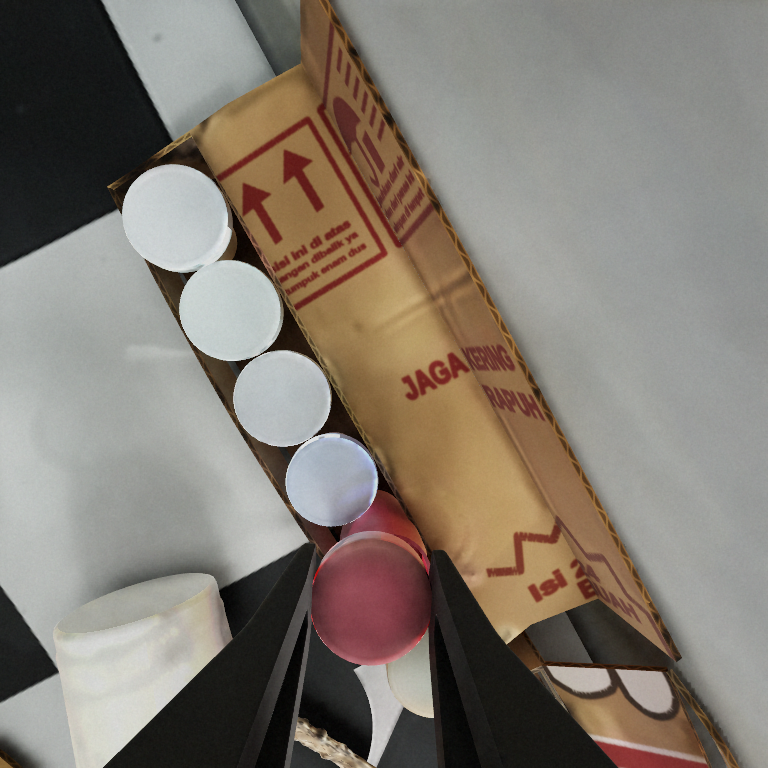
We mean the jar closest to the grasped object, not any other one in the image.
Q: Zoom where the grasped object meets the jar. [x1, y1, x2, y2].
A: [270, 490, 460, 680]
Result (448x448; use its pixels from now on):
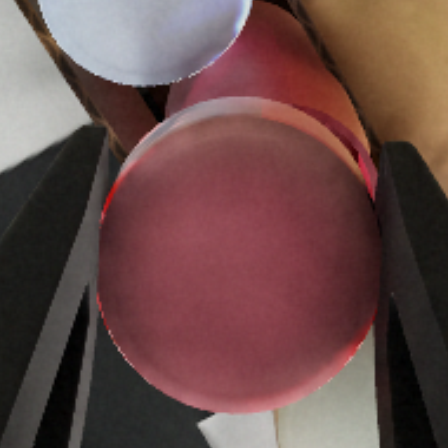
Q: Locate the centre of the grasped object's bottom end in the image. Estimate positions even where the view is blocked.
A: (239, 235)
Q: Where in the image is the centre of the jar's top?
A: (276, 207)
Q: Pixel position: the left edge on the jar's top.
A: (170, 229)
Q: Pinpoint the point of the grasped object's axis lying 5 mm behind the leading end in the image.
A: (239, 251)
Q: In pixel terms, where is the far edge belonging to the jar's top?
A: (294, 308)
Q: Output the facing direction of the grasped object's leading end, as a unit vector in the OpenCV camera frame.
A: [-0.02, 0.09, 1.00]
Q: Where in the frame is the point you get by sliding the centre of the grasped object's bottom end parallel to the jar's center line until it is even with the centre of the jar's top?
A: (235, 208)
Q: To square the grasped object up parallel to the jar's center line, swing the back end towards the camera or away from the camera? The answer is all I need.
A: Away
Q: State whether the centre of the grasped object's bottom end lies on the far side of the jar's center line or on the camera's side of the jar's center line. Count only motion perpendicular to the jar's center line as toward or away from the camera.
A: Camera's side
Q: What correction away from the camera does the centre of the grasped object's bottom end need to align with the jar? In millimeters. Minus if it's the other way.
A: 0.9
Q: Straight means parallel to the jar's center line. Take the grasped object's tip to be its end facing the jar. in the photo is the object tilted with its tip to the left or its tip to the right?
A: right
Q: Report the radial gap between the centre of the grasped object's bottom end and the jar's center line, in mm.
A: 4.8 mm
